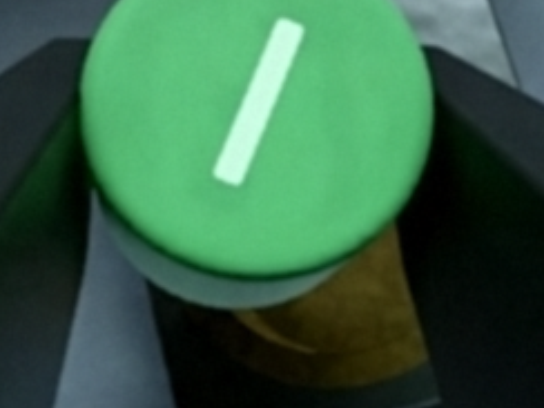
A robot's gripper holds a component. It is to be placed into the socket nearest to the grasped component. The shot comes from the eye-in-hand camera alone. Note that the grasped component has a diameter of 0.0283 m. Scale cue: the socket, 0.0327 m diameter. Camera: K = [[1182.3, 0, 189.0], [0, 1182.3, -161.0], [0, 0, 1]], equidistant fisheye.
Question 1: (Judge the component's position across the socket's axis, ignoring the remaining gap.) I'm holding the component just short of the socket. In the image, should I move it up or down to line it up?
down

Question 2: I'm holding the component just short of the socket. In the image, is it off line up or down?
up

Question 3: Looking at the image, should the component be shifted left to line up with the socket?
No

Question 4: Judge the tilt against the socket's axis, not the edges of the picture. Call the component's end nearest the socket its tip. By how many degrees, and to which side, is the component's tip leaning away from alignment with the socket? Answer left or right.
16 degrees, left

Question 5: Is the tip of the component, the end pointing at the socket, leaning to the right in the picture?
No

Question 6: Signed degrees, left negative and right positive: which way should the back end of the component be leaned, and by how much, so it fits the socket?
-16°
